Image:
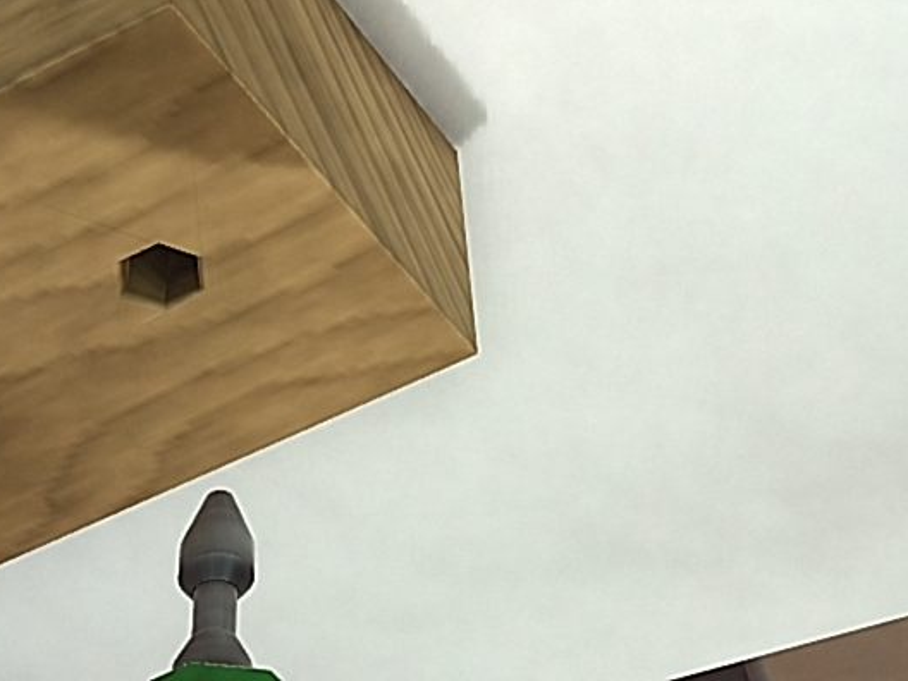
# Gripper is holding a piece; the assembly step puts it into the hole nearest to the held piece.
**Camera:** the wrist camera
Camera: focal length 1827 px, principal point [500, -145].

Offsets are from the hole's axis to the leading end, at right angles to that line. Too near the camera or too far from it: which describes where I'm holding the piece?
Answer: Too near the camera.
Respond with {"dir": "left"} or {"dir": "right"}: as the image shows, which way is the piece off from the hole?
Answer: {"dir": "right"}
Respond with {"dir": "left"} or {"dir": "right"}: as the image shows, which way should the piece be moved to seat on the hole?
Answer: {"dir": "left"}
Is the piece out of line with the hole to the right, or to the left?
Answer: right
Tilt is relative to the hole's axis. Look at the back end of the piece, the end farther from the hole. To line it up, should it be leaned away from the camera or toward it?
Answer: Away
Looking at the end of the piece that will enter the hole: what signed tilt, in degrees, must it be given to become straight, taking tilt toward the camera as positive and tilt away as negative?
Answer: 5°
